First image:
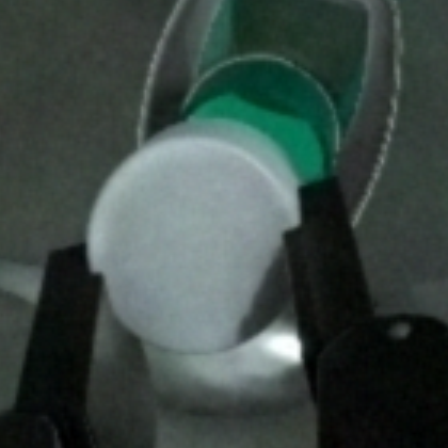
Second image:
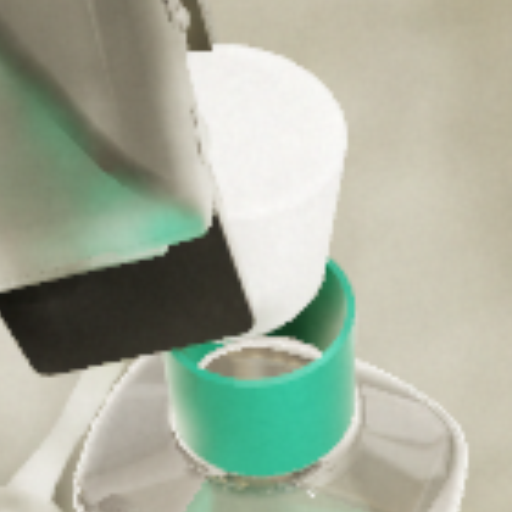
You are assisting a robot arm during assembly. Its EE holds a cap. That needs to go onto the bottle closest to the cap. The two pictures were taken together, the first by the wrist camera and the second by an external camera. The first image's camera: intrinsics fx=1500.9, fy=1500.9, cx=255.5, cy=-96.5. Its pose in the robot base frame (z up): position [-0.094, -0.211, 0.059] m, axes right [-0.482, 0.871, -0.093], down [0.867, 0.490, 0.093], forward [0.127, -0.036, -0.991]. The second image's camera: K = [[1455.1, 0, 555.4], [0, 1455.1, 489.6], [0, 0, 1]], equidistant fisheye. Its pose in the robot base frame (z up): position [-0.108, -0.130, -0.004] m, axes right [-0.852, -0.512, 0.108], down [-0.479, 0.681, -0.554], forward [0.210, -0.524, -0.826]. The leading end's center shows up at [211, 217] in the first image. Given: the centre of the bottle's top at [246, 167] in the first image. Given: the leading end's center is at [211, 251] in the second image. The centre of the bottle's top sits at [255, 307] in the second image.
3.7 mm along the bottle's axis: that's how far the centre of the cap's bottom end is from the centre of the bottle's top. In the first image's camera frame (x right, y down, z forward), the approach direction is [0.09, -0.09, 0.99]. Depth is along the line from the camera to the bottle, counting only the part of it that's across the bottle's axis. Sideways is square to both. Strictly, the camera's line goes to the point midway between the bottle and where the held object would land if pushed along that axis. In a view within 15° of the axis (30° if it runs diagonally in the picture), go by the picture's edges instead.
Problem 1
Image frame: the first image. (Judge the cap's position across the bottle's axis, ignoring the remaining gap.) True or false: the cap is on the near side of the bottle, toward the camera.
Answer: False
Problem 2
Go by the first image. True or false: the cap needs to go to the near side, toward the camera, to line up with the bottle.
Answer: True
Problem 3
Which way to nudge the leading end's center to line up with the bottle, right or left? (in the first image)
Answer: Right
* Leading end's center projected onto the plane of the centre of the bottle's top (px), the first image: [215, 208]
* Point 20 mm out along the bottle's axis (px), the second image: [245, 163]
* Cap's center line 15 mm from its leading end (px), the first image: [196, 240]
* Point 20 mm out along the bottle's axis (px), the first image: [228, 218]
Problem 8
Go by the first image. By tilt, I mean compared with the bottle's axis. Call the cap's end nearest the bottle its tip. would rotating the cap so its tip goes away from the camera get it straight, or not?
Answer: no
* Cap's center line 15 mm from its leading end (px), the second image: [220, 146]
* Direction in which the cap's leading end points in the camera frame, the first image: [0.08, 0.04, 1.00]
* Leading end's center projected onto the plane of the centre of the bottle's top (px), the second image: [214, 275]
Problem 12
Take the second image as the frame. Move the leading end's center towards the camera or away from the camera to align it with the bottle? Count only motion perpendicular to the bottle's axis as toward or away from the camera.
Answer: Towards
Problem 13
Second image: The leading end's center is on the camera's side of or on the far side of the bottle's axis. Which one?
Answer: Far side
